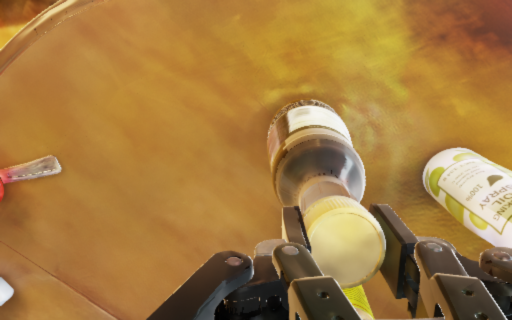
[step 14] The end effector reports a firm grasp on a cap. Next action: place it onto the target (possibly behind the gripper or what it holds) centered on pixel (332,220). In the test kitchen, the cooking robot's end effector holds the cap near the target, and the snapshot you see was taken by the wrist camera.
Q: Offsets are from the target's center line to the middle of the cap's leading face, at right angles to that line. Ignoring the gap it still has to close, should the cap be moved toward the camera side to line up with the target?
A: Yes
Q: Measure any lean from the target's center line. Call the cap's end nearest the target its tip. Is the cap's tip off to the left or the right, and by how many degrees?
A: The left, 5.1°
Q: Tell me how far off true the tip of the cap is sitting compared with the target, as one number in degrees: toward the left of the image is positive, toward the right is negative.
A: 5.1°
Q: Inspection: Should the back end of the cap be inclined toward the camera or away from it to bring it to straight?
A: The back end should be inclined 7.1° away from the camera.
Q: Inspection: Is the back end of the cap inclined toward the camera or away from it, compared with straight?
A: The back end is inclined 7.1° toward the camera.
